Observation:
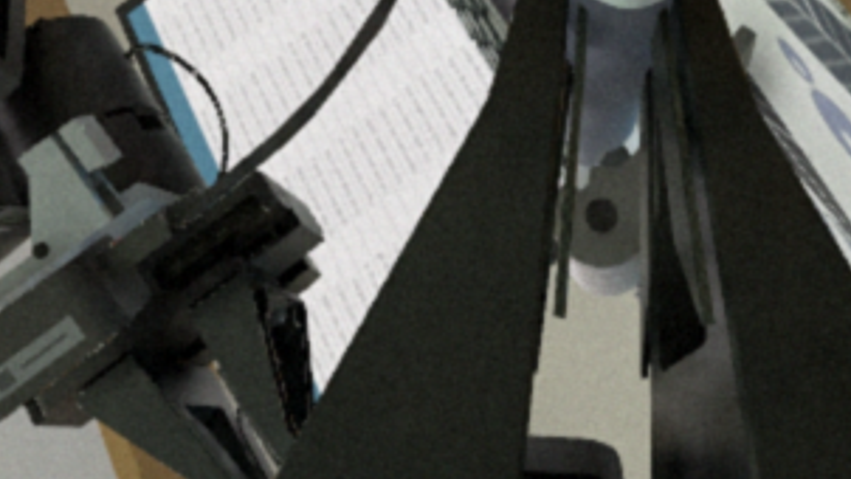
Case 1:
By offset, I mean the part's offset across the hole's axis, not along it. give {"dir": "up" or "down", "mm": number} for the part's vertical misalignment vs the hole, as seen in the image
{"dir": "down", "mm": 2}

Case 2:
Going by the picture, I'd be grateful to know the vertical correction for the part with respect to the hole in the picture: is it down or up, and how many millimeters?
Up, 2 mm

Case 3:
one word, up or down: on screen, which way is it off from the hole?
down

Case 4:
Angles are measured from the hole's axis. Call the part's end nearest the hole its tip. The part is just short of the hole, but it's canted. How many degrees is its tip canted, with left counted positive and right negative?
+7°

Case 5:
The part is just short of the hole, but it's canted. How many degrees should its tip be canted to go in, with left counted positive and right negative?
-7°

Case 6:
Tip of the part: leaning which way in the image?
Left

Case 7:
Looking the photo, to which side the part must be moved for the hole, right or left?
Right

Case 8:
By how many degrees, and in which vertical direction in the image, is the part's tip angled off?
6° down
